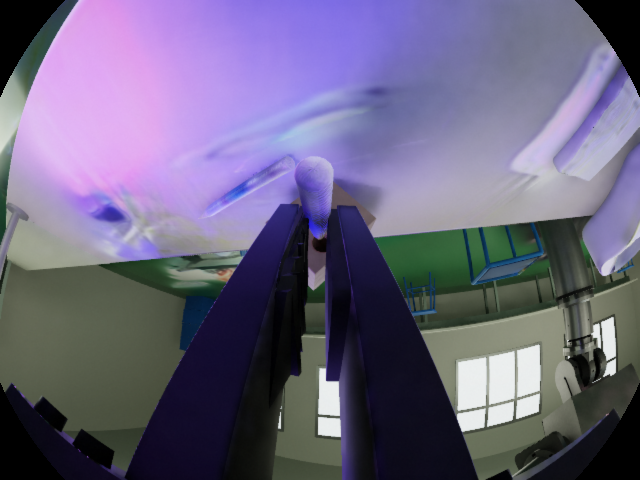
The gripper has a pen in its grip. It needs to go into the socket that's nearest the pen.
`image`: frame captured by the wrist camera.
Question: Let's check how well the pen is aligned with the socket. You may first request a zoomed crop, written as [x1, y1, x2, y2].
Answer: [260, 170, 360, 270]
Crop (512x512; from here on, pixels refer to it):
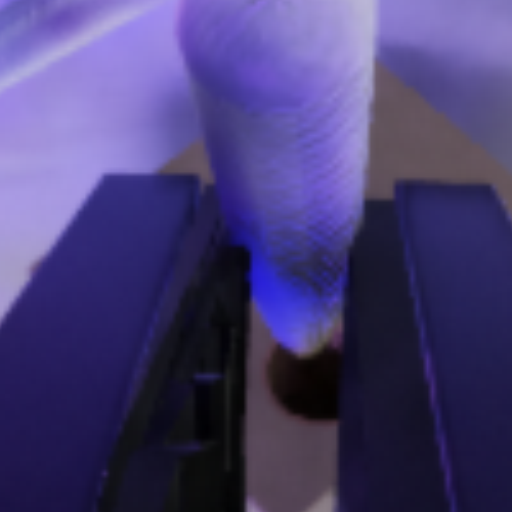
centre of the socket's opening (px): (319, 372)
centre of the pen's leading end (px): (305, 340)
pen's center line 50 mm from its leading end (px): (288, 118)
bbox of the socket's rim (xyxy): [267, 325, 371, 421]
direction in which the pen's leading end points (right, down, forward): [0.02, 0.20, 0.98]
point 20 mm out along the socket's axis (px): (334, 271)
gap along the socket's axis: 9 mm
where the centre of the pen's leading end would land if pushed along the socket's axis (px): (300, 380)
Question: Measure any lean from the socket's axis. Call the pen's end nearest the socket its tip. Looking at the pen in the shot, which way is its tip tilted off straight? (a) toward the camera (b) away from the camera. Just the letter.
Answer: b
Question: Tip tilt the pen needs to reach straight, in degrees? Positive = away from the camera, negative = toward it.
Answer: -13°
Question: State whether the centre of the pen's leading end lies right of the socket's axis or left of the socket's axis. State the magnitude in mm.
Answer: left, 2 mm
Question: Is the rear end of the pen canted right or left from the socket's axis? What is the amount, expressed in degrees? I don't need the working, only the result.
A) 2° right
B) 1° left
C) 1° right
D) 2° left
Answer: D
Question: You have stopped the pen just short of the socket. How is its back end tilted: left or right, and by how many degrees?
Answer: Left, 2°
